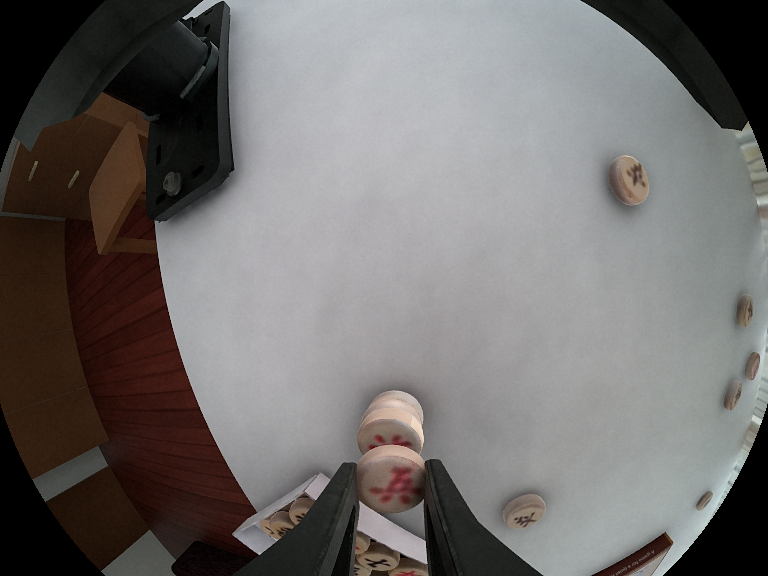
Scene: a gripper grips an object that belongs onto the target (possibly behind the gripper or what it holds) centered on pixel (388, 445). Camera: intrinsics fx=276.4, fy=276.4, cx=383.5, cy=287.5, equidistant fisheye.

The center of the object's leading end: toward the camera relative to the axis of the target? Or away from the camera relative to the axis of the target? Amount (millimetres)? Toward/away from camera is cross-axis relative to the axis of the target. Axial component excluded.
away, 5 mm
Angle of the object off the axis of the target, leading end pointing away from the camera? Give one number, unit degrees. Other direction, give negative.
12
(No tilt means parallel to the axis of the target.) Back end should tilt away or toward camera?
away
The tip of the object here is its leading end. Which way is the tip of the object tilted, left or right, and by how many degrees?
Left, 4 degrees
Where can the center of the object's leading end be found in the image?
(391, 473)
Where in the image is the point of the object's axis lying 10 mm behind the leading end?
(391, 487)
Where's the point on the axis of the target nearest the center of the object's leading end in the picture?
(385, 461)
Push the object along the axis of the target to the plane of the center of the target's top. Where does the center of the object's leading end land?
(394, 457)
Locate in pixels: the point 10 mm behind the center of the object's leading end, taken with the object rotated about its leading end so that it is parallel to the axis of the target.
(387, 491)
